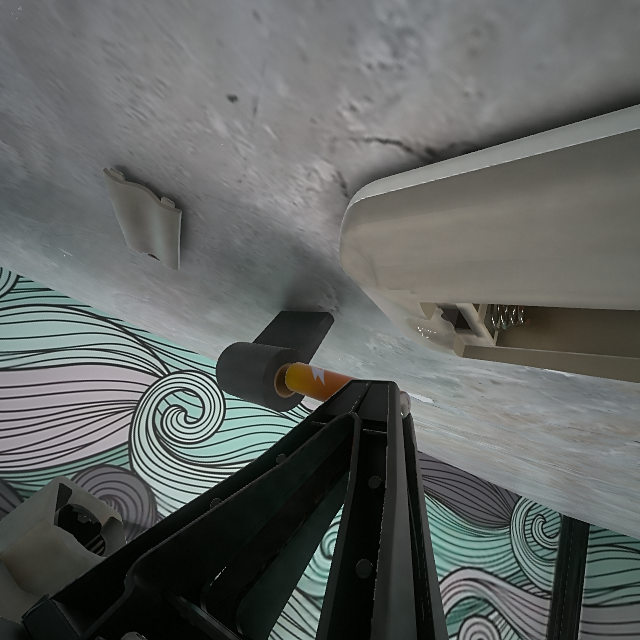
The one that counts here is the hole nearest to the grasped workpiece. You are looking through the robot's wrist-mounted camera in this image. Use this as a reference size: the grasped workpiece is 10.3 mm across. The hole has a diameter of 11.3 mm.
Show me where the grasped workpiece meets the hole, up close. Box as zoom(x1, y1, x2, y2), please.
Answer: zoom(220, 310, 350, 440)
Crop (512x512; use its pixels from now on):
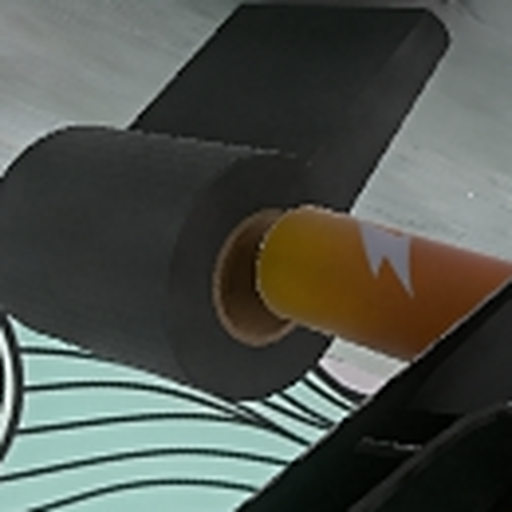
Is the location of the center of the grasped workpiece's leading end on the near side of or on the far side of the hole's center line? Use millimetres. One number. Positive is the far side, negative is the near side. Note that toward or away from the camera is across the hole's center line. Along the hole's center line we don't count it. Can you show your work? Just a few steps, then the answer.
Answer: Leading end at (295, 260), hole at (267, 277)
Gap along the axis ≈ 6.1 mm
Pushed straight in, it lands at (251, 250)
Its miss has a component of 21.4 px to the near side
Scale that way ≈ 7.99 px/mm
Offset = 21.4 / 7.99 = 2.7 mm
Answer: -2.7
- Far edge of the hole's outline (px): (309, 287)
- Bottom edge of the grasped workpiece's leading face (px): (278, 316)
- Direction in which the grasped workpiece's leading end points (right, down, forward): [-0.72, -0.10, 0.69]
